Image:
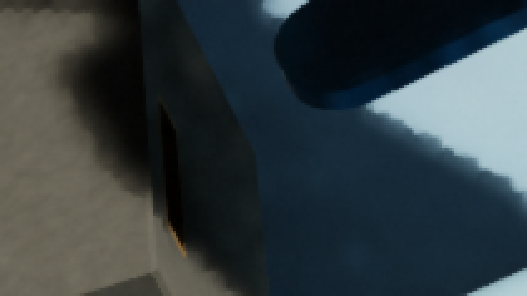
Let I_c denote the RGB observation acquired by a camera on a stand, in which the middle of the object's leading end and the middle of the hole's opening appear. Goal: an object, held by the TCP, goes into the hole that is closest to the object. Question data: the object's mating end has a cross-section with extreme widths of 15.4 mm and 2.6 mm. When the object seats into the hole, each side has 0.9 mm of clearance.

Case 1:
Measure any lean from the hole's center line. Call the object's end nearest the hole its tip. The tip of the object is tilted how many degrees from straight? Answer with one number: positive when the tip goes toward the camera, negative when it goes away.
+13°

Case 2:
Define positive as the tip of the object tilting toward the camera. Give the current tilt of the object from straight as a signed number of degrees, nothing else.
13

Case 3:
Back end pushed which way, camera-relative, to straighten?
Toward the camera.

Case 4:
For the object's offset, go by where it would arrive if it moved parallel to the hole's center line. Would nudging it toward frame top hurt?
Yes

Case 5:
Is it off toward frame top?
Yes

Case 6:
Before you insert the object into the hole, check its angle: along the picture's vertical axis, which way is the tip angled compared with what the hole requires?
Down

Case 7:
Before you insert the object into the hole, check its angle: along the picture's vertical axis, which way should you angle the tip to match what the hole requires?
Up
